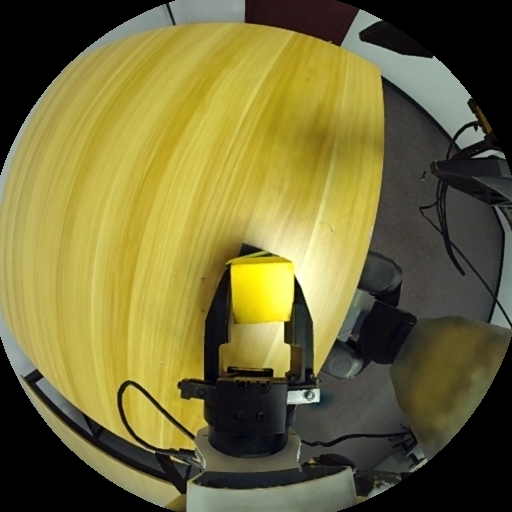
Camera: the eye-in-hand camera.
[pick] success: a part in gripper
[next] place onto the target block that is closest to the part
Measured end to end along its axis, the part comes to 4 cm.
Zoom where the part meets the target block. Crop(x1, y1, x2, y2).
crop(220, 230, 330, 340)
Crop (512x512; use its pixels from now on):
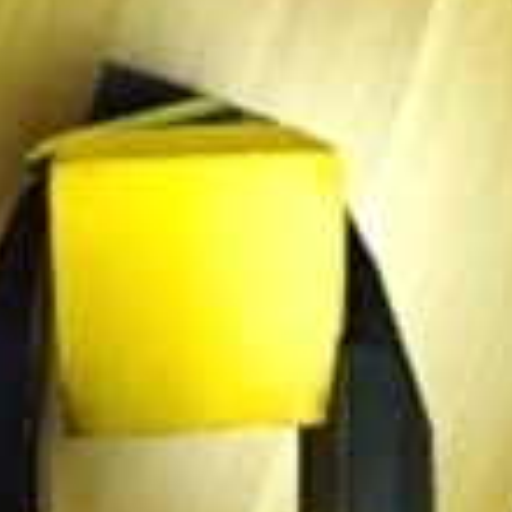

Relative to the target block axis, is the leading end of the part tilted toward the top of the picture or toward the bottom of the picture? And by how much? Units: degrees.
up, 1°

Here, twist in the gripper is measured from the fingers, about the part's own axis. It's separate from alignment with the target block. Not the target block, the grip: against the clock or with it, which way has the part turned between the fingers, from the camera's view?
against

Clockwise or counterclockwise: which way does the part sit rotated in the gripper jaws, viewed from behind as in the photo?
Counterclockwise

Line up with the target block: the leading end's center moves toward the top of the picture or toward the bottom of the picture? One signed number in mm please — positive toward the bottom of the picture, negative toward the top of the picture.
1

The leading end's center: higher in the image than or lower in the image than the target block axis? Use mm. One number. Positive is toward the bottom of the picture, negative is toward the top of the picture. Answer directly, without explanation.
-1

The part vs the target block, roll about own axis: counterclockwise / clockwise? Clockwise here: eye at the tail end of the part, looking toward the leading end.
clockwise

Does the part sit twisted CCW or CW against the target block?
It sits twisted 13° CW.

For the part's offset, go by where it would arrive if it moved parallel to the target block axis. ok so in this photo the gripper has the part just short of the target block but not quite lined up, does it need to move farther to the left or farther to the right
farther to the left

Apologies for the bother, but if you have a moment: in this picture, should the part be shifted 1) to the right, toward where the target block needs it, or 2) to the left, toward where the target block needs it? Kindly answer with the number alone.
2
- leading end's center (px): (183, 237)
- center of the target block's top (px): (159, 240)
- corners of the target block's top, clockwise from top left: (19, 161), (239, 101), (293, 314), (81, 370)
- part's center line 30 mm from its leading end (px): (195, 281)
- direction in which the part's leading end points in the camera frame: [-0.04, -0.07, 1.00]
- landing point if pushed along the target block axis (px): (183, 236)
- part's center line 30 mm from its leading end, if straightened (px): (196, 278)
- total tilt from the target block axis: 1°
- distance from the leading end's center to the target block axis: 4 mm
